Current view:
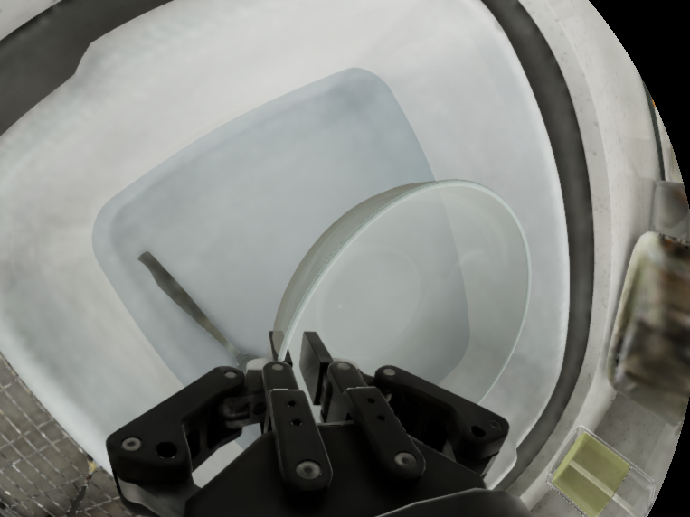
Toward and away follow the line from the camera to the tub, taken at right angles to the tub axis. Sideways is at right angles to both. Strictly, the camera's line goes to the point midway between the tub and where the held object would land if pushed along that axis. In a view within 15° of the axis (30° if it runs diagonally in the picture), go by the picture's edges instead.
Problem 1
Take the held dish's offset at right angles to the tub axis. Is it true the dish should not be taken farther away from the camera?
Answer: Yes
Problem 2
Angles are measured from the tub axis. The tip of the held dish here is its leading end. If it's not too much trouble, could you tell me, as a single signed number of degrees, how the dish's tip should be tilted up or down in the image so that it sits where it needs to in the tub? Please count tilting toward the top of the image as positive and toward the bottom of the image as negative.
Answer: -7°
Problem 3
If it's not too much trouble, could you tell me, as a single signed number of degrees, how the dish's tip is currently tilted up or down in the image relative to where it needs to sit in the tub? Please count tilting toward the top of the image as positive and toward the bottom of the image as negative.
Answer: +7°
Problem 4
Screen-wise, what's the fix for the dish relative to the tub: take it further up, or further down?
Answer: Take it further down on the screen.
